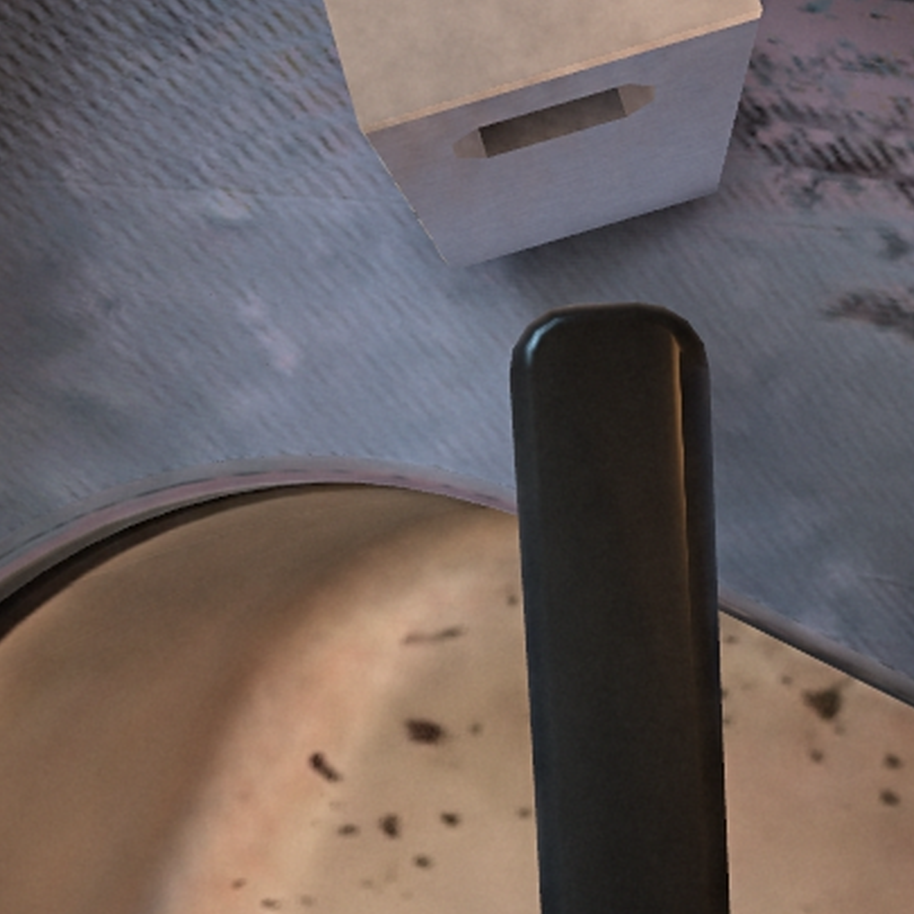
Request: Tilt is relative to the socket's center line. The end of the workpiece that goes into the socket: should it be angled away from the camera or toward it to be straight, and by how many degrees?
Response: Toward the camera, 4°
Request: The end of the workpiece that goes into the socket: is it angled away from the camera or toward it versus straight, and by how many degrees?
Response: Away from the camera, 4°
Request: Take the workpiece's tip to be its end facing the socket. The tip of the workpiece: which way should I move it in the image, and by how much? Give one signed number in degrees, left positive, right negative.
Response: 14°
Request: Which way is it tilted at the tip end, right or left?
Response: right
